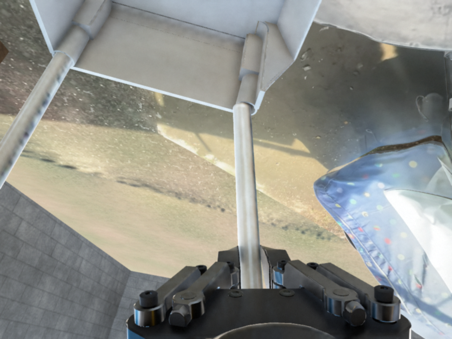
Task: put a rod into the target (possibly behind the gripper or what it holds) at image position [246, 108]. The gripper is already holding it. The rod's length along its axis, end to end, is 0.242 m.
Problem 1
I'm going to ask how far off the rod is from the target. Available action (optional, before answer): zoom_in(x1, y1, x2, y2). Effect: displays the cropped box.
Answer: zoom_in(210, 70, 310, 170)
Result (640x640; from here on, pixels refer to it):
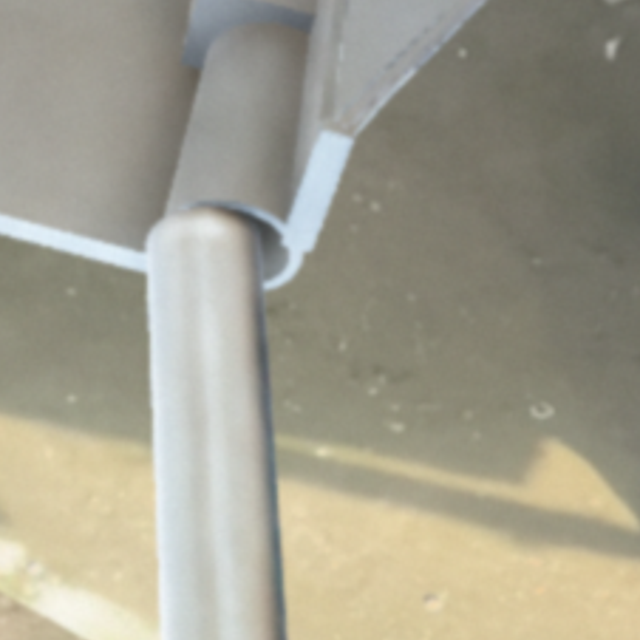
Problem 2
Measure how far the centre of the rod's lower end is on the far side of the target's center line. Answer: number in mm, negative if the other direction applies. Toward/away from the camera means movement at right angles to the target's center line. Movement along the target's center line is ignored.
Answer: -5
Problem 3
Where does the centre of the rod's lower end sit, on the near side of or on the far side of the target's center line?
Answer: Near side
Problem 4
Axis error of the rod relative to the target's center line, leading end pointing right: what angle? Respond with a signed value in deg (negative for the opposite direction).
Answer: -13
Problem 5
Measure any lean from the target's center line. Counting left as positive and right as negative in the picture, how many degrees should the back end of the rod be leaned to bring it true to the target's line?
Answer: 13°
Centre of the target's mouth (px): (231, 247)
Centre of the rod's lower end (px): (203, 240)
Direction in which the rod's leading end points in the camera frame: [-0.02, -0.88, 0.48]
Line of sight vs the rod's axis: 52 deg
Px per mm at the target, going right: 7.8
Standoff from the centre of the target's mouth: 4 mm
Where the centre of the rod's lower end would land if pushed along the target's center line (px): (209, 217)
